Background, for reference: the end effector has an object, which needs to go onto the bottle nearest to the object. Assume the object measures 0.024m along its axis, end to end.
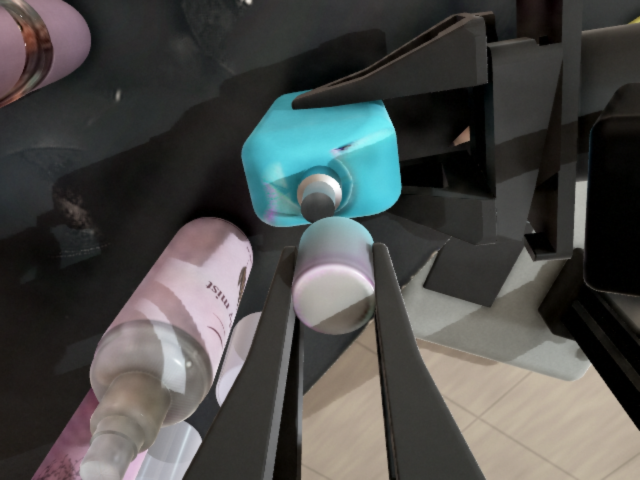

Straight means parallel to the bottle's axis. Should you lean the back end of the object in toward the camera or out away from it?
toward

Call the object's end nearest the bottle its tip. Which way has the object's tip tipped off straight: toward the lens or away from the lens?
Toward the lens, by 5°.

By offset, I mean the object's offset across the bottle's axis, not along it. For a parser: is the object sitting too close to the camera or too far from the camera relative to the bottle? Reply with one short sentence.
It is too far from the camera.

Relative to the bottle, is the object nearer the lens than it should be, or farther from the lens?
Farther

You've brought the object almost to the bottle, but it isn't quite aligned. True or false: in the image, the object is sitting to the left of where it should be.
False

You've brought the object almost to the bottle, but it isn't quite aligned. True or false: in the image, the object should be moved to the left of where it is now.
True
